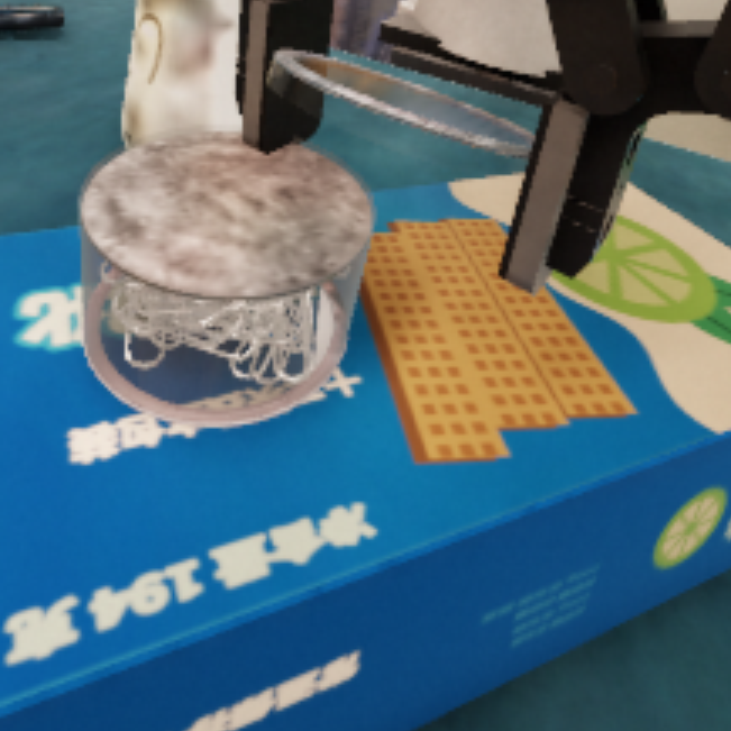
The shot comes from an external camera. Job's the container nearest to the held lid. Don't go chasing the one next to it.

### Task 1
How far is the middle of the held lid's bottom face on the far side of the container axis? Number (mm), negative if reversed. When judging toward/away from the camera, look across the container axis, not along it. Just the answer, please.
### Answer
10.1
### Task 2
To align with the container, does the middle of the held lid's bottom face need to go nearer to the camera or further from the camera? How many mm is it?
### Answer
Nearer, 10.1 mm
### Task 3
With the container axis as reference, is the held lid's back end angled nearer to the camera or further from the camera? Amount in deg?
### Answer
Further, 15.2°
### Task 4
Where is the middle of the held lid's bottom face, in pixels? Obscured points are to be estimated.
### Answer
[403, 125]
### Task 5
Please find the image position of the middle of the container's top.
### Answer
[232, 198]
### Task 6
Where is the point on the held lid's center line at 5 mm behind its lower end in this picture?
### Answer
[410, 102]
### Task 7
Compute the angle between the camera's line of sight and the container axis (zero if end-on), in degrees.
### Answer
57.2°
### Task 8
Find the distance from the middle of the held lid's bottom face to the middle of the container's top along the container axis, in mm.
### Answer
16.8 mm
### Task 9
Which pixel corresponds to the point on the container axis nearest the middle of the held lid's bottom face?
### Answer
[241, 123]
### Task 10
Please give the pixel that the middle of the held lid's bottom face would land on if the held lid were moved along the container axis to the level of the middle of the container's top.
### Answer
[390, 194]
